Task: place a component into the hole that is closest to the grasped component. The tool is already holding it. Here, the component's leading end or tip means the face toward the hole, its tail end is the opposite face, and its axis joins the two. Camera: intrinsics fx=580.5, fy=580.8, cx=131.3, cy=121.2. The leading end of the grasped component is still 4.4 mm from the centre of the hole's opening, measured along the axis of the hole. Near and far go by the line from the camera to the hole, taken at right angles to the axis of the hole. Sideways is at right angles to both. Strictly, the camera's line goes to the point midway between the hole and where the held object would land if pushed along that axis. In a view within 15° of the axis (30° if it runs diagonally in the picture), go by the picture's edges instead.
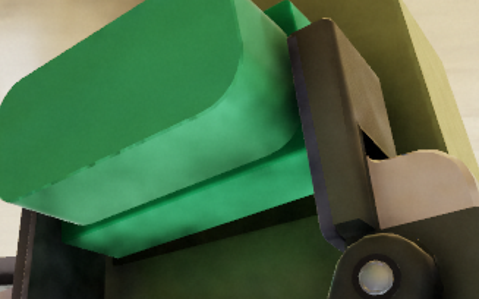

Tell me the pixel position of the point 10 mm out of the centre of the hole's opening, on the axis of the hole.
(190, 157)
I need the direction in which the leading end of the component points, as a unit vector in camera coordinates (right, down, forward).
[0.65, 0.34, 0.68]
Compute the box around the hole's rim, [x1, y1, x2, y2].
[110, 59, 368, 267]
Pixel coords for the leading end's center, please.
(215, 157)
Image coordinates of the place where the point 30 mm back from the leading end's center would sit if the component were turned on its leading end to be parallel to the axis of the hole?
(130, 108)
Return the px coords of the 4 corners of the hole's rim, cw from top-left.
(110, 149), (333, 59), (368, 201), (112, 267)
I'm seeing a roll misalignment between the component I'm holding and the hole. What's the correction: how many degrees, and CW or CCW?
2° CW
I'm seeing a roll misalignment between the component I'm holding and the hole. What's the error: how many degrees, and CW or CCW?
2° CCW
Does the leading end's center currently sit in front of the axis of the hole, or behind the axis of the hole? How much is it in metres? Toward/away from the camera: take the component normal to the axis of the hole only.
in front, 0.0017 m
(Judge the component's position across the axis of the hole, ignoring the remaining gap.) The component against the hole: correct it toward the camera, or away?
away
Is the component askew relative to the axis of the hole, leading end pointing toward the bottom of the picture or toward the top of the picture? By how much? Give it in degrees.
up, 1 degree
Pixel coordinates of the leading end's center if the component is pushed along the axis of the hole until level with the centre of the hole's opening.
(225, 163)
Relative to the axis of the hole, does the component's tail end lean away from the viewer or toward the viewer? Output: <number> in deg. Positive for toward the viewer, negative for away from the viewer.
0
